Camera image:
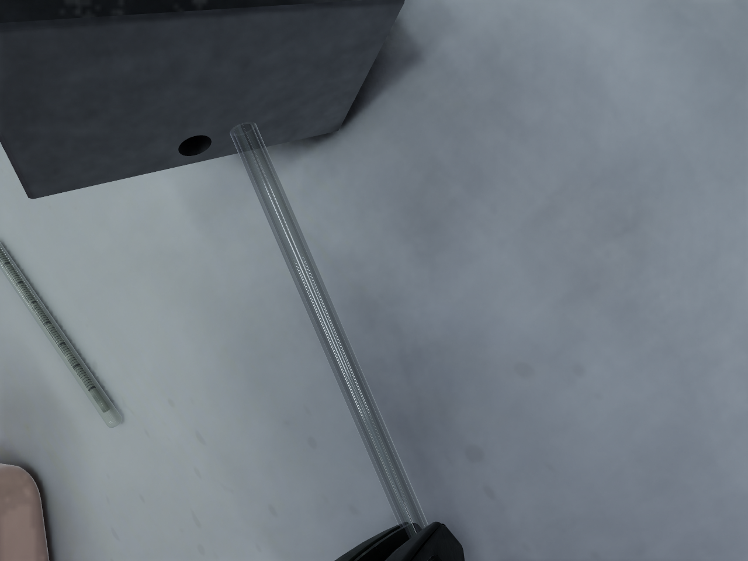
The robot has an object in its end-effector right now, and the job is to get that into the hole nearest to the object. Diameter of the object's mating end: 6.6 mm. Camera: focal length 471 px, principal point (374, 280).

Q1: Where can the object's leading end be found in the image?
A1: (243, 129)
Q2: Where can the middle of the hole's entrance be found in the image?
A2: (195, 145)
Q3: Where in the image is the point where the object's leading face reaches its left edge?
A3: (229, 133)
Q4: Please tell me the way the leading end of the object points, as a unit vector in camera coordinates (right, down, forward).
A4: [-0.40, -0.92, 0.02]
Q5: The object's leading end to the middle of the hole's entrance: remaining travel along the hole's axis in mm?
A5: 3 mm
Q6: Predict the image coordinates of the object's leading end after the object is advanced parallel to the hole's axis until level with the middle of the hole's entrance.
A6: (238, 119)
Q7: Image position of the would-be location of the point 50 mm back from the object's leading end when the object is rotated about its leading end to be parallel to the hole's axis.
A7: (336, 312)
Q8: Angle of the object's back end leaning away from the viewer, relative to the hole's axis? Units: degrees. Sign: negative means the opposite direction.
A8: 8
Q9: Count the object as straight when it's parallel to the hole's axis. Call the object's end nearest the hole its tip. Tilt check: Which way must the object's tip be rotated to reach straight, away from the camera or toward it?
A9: The tip must be rotated 8° away from the camera.
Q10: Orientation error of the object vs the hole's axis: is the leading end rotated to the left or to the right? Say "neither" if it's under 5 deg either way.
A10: neither
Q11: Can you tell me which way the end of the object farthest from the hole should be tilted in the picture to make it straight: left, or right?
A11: Right
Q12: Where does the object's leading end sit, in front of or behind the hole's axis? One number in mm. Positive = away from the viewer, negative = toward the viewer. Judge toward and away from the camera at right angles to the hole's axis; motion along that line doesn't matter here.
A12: -3
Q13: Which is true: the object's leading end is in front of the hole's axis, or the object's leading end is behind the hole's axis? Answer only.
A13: In front
